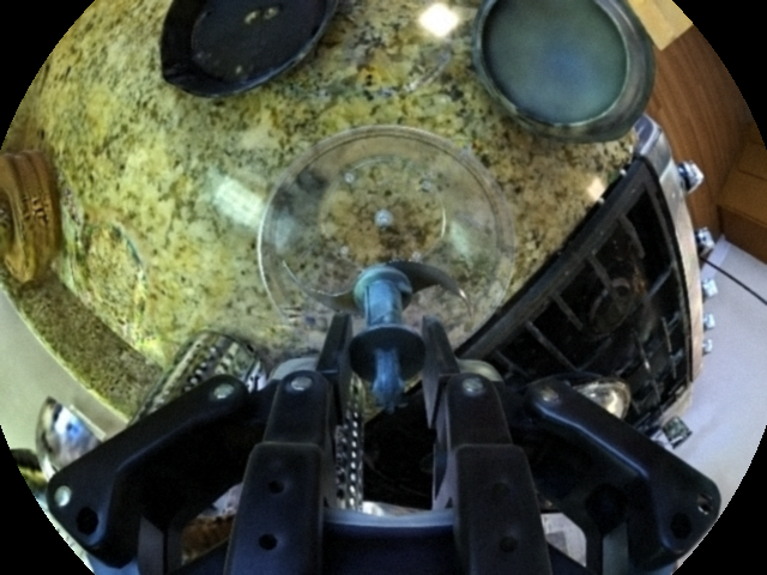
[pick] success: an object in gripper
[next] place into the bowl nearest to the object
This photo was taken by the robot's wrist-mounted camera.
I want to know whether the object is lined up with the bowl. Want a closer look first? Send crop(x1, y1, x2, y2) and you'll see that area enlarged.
crop(200, 60, 610, 470)
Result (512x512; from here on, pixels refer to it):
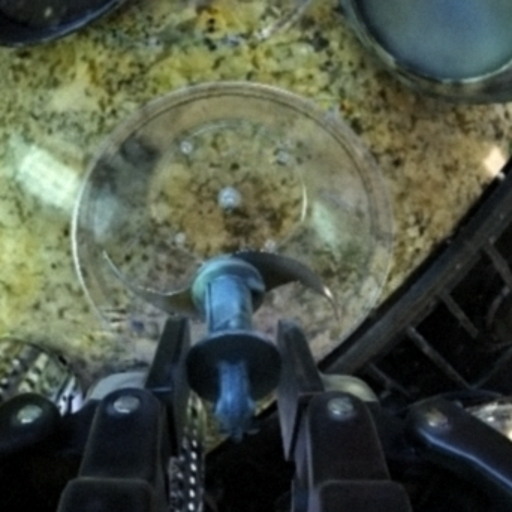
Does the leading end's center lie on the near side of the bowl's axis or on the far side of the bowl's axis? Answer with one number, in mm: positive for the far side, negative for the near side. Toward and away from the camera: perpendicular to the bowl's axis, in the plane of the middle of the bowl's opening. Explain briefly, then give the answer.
Leading end at [228, 281], bowl at [234, 257]
Gap along the axis ≈ 0.7 mm
Pushed straight in, it lands at [228, 281]
Its miss has a component of 23.4 px to the far side
Scale that way ≈ 2.22 px/mm
Offset = 23.4 / 2.22 = 10.5 mm
So: 10.5
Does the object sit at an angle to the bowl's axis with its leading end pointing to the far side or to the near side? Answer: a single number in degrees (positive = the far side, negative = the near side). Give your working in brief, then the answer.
If it were straight, the object would be seen about 27° from end-on
It's seen about 28° from end-on
Its back end leans 28 - 27 = 1° to the far side, so its leading end points to the near side
So: -1
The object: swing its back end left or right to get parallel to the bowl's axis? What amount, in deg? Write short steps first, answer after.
Leading end at [228, 281]
50 mm back along its center line: [228, 361]
If it were straight, that would be at [232, 360]
The difference has a component of 3.8 px left
At about 3.43 px/mm, that's 3.8 / 3.43 = 1.1 mm
Its back end leans asin(1.1 / 50) = 1° that way, so its leading end points right
So: 1° right
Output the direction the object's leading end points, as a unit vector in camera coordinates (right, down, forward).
[0.00, -0.47, 0.88]
